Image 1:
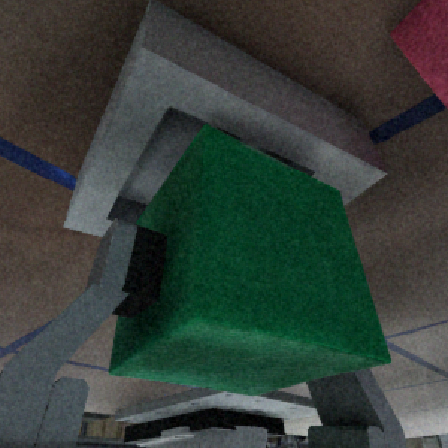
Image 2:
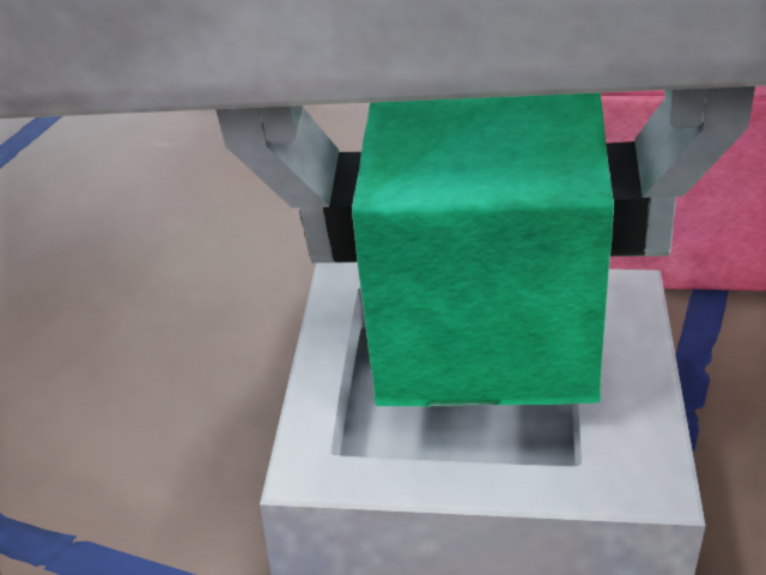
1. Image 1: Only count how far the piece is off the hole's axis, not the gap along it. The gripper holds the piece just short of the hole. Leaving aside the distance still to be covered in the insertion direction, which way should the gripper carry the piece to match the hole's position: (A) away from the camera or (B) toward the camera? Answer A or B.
A

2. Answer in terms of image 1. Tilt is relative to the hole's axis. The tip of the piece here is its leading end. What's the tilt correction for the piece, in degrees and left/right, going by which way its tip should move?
5° left

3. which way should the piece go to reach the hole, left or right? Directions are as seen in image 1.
left

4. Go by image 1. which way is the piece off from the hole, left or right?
right
